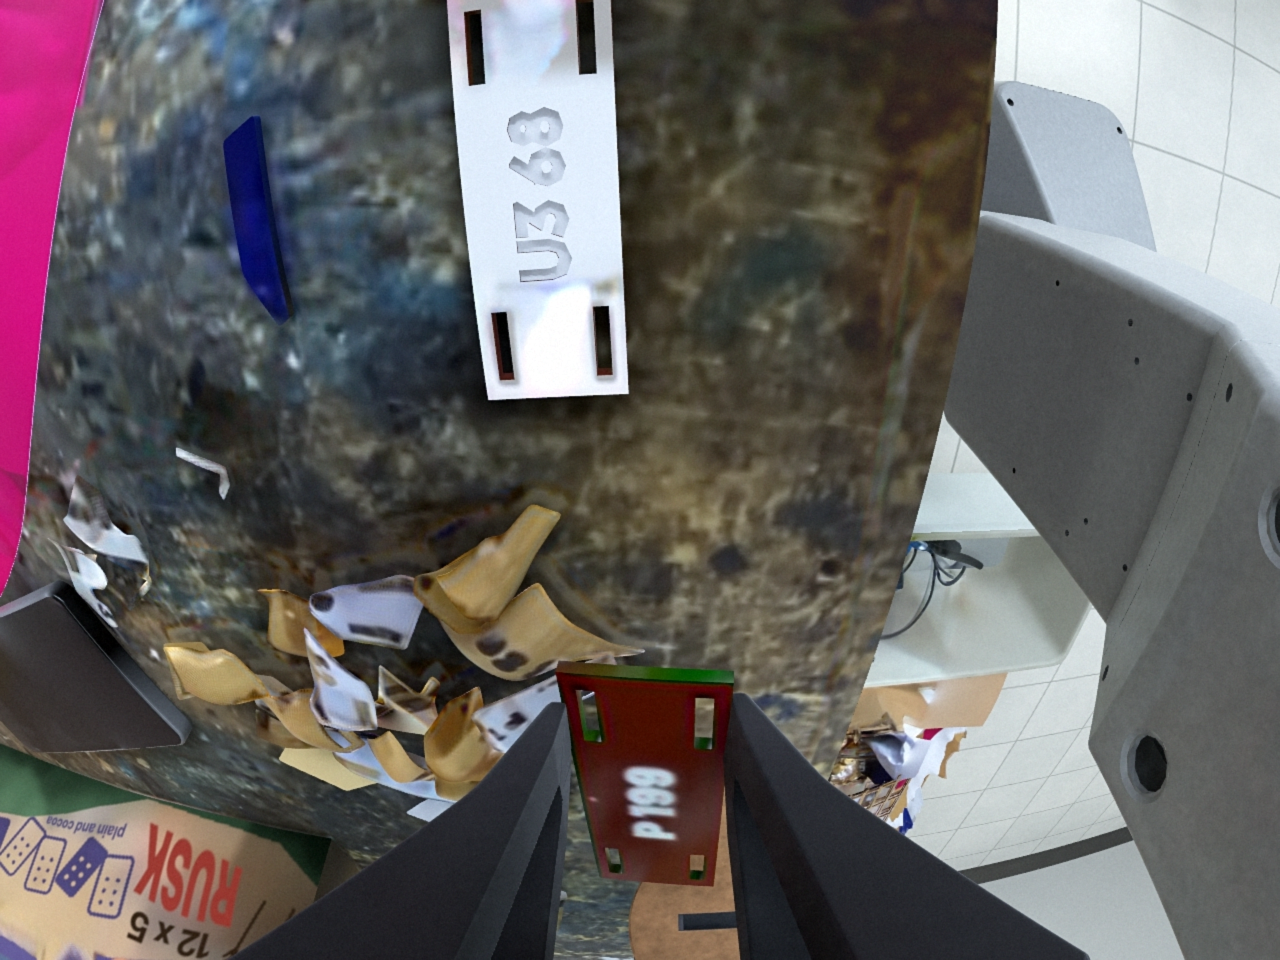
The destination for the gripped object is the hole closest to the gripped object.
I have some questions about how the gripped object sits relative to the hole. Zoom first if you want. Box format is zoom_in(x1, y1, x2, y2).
zoom_in(470, 510, 920, 960)
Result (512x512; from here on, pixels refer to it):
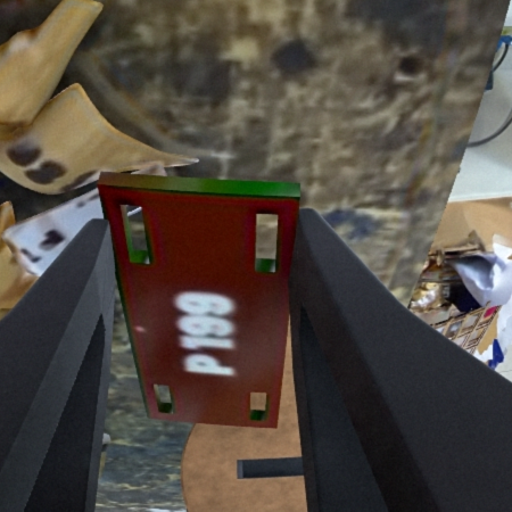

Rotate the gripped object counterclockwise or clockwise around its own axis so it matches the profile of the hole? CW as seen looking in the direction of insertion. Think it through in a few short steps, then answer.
Across its leading end, its midline runs from [148, 413] to [277, 423]
Matched to the hole, that would run from [147, 419] to [277, 417]
So it's rolled about 6° clockwise
Answer: Counterclockwise

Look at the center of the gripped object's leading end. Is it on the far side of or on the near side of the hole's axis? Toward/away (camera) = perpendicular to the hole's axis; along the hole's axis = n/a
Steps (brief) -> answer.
Leading end at [212, 419], hole at [306, 465]
Gap along the axis ≈ 23.1 mm
Pushed straight in, it lands at [216, 455]
Its miss has a component of 9.6 px to the far side
Scale that way ≈ 3.6 px/mm
Offset = 9.6 / 3.6 = 2.7 mm
Answer: Far side

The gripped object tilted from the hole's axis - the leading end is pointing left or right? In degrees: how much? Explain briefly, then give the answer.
Leading end at [212, 419]
50 mm back along its center line: [205, 301]
If it were straight, that would be at [200, 302]
The difference has a component of 4.8 px right
At about 5.94 px/mm, that's 4.8 / 5.94 = 0.8 mm
Its back end leans asin(0.8 / 50) = 1° that way, so its leading end points left
Answer: 1 degree left

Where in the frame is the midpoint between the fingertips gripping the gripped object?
[201, 245]

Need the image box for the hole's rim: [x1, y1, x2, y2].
[242, 451, 370, 478]

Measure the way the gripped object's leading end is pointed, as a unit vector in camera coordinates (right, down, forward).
[0.04, 0.86, 0.51]

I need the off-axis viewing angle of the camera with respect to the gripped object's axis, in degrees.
24

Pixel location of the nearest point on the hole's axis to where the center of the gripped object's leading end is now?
[313, 431]
